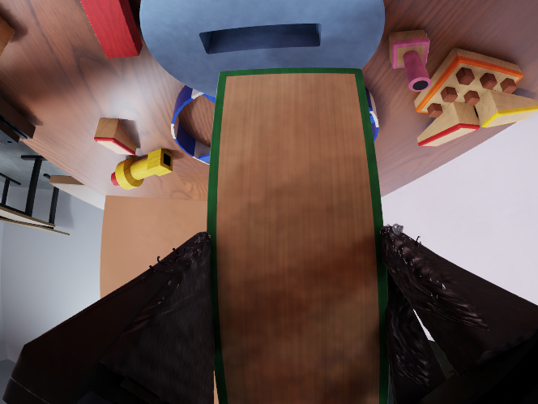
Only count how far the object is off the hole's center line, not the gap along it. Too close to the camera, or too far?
Too close.

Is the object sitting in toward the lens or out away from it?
in

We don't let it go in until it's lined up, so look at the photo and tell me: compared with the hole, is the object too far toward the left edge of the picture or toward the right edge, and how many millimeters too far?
Toward the right edge, 15.7 mm

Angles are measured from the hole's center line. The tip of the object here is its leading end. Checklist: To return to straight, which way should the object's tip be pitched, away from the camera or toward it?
The tip should be pitched 2° away from the camera.

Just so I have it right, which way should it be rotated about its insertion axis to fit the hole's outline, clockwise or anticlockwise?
Anticlockwise
